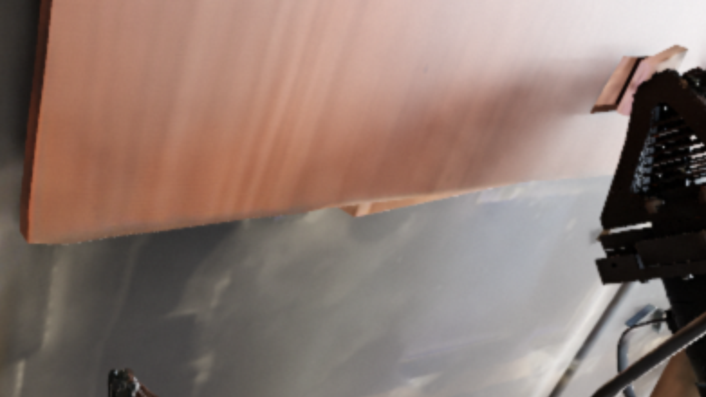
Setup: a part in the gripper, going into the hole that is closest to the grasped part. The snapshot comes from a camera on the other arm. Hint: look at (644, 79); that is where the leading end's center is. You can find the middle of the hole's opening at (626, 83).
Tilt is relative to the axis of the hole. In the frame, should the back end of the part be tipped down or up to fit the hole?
up

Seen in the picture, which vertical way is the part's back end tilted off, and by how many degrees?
Down, 7°

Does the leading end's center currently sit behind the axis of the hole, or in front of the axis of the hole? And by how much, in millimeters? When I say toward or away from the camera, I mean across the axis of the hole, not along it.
1 mm in front

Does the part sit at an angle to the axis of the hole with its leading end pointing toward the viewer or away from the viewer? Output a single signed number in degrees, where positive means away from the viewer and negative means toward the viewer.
0
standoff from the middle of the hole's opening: 7 mm
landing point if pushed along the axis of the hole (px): (630, 75)
